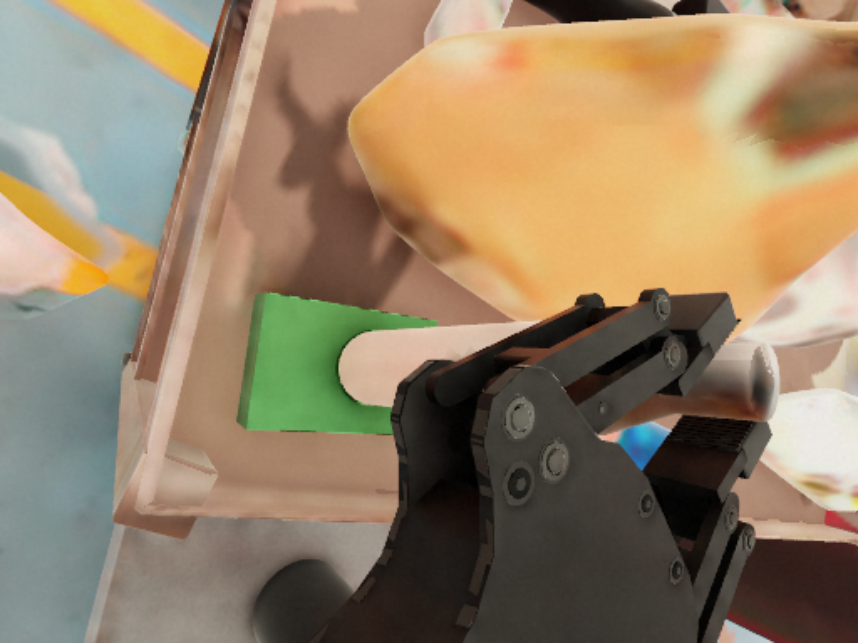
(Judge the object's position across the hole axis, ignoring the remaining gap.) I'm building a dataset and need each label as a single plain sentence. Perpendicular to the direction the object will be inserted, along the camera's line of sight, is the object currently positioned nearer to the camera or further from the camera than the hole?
It is positioned nearer to the camera.
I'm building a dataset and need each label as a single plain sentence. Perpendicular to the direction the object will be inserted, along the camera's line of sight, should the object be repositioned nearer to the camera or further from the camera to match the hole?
It should be repositioned further from the camera.
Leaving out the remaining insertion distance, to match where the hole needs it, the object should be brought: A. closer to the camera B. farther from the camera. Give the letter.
B
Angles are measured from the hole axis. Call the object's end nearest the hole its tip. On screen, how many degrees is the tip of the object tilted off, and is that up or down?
3.6°, down
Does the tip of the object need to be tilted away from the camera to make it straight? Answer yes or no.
yes
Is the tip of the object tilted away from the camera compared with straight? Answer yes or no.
no
